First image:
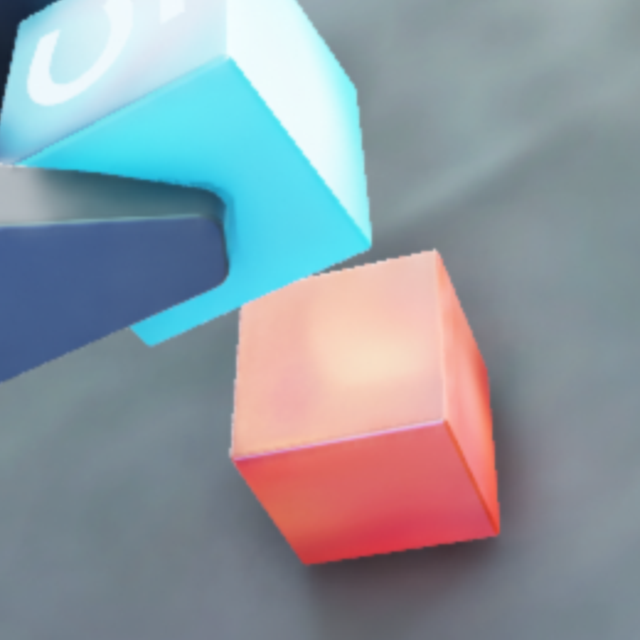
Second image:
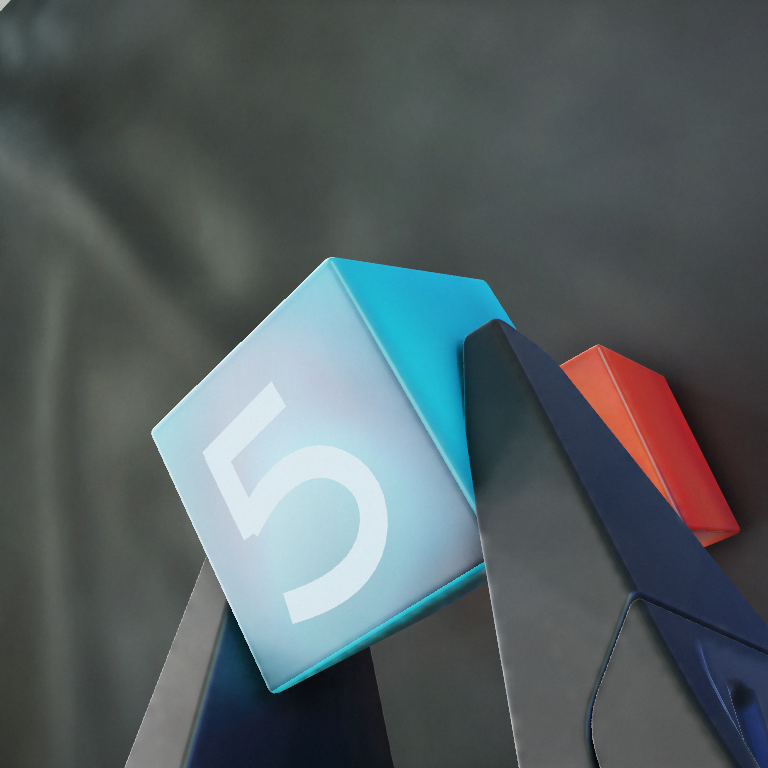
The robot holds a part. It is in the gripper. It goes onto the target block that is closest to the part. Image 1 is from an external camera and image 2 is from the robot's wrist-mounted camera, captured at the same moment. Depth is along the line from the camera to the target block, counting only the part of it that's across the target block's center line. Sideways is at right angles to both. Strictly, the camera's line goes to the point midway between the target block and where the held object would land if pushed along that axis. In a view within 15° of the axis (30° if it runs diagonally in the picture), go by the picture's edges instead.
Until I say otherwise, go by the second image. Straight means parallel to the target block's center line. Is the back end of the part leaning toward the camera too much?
Yes
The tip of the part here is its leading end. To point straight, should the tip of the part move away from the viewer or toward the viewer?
toward
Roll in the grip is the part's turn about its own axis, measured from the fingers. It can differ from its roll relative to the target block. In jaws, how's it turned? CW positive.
-8°
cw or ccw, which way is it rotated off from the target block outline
ccw
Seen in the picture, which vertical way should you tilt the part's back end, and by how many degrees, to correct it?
Up, 11°
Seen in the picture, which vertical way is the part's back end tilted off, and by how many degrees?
Down, 11°
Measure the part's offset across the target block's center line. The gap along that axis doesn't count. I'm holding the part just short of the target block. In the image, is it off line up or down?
up
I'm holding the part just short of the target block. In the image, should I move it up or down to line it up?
down
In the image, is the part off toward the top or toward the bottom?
Top
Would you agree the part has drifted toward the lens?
Yes
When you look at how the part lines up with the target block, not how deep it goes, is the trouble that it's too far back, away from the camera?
No
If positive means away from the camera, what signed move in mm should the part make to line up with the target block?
+1.5 mm
